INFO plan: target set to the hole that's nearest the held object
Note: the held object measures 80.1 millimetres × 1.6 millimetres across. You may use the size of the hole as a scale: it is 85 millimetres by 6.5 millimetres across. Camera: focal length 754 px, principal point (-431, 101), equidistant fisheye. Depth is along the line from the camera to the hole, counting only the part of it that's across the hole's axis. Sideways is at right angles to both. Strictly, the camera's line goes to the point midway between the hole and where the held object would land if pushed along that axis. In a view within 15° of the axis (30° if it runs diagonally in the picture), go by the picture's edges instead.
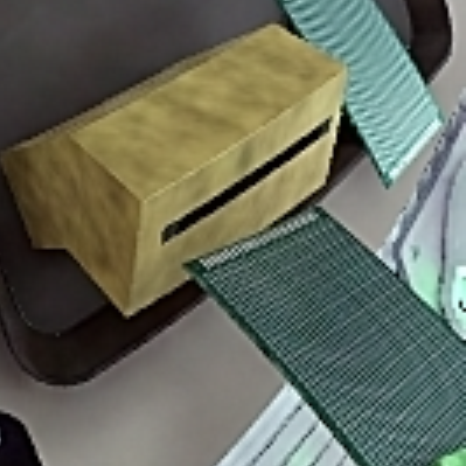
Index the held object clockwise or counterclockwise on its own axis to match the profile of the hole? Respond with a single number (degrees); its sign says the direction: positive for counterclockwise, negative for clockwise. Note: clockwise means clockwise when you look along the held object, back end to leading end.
+15

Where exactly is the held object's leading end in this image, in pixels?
(258, 233)

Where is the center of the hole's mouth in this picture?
(256, 176)

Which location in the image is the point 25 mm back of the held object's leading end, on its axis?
(306, 279)

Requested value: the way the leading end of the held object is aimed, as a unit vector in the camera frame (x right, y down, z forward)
[-0.08, -0.45, 0.89]

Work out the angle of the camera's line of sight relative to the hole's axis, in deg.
63

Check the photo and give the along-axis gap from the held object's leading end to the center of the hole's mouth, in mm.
22.8

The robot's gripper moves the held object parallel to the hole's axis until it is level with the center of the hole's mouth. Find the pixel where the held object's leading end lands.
(216, 196)

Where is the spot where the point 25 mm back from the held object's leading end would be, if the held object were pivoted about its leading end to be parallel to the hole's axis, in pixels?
(306, 279)
